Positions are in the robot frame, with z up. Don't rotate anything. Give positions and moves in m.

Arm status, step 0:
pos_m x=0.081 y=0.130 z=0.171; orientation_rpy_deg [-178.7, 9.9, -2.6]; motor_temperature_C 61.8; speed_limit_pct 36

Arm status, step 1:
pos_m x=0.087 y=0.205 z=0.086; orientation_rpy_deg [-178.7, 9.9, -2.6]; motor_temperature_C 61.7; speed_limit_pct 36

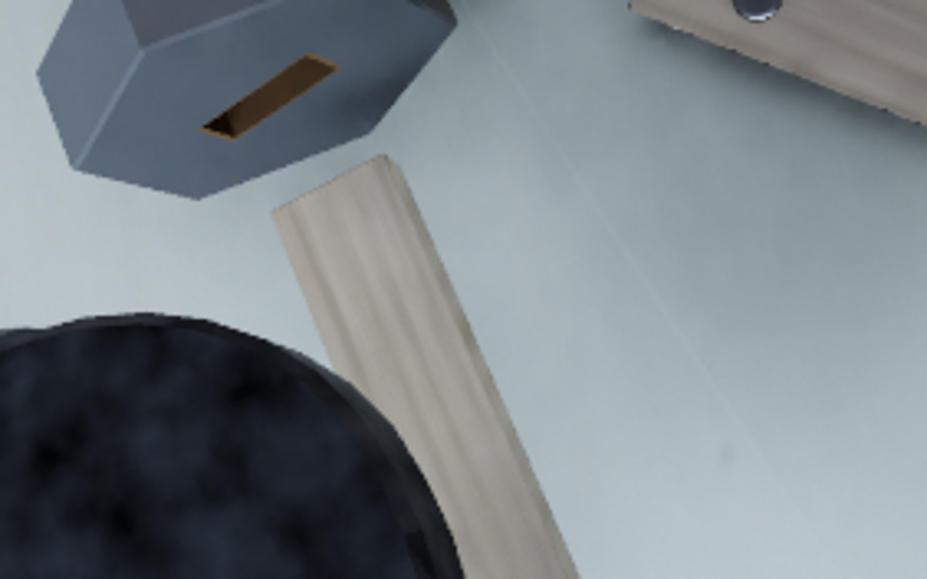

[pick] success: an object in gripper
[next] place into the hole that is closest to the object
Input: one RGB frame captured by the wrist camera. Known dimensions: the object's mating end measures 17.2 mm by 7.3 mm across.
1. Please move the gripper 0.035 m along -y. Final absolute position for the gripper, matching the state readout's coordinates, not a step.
x=0.087 y=0.170 z=0.086
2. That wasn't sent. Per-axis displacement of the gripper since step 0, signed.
x=0.006 y=0.075 z=-0.085
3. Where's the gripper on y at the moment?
0.205
